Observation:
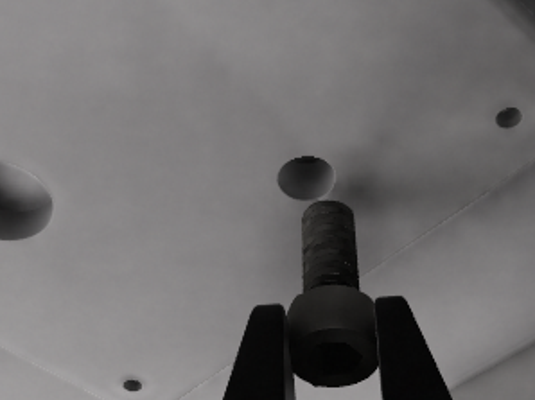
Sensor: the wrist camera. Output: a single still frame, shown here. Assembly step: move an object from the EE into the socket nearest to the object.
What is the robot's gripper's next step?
Shift the object 3 mm to the left and 3 mm toward the viewer. Then push it straight in.
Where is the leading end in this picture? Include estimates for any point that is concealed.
(327, 217)
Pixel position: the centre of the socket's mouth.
(306, 179)
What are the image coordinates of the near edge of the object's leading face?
(327, 197)
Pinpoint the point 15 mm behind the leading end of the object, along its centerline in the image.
(331, 287)
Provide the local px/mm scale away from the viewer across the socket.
4.8
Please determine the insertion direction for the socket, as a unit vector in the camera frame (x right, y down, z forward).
[0.02, -0.71, 0.71]
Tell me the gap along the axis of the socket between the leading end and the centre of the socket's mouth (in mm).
5
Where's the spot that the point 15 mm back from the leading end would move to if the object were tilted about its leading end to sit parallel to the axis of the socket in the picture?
(331, 288)
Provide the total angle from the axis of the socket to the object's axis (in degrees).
1
